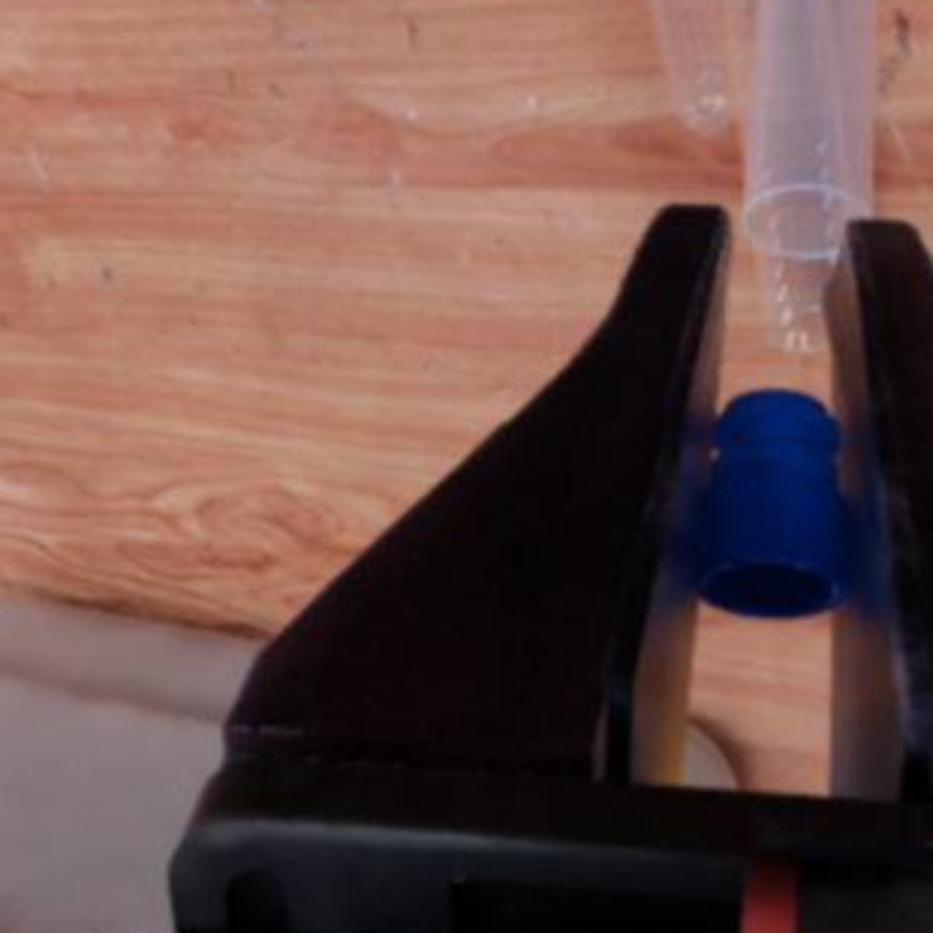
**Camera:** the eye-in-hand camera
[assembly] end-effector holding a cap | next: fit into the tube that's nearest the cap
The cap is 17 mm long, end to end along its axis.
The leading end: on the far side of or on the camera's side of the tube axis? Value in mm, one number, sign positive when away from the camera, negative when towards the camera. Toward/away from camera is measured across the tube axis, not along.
-0.2
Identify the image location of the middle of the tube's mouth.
(807, 223)
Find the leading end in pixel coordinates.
(776, 413)
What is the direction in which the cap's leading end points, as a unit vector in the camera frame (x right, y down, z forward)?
[0.07, -0.87, 0.49]
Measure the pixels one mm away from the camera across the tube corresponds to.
5.9
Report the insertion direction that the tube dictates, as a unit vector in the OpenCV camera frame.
[0.07, -0.87, 0.48]
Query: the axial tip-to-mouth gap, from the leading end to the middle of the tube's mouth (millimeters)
20.1
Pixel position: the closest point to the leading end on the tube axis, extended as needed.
(798, 415)
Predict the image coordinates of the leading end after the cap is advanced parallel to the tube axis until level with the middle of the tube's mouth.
(785, 221)
